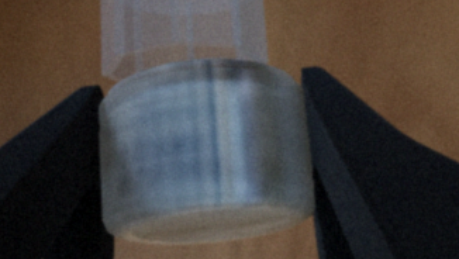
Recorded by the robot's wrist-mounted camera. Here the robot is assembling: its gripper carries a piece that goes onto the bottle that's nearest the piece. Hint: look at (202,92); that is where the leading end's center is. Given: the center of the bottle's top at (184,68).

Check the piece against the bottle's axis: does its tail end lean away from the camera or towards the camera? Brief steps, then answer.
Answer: If it were straight, the piece would be seen about 74° from end-on
It's seen about 70° from end-on
Its tail end leans 74 - 70 = 4° towards the camera, so its leading end points away from the camera
Answer: Towards
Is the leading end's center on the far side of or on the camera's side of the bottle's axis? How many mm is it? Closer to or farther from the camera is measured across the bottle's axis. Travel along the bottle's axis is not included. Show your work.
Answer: Leading end at (202,92), bottle at (184,68)
Gap along the axis ≈ 3.6 mm
Pushed straight on, it lands at (201,68)
Its miss has a component of 0.2 px away from the camera
Scale that way ≈ 2.09 px/mm
Offset = 0.2 / 2.09 = 0.1 mm
Answer: Far side, 0.1 mm
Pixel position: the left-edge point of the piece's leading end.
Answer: (107,98)
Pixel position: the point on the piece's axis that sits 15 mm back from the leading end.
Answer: (209,195)
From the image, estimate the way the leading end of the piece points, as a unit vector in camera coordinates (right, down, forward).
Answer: [-0.09, -0.92, 0.39]
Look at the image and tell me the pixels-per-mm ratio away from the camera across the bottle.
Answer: 2.1
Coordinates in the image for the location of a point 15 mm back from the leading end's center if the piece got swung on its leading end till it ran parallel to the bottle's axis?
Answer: (208,196)
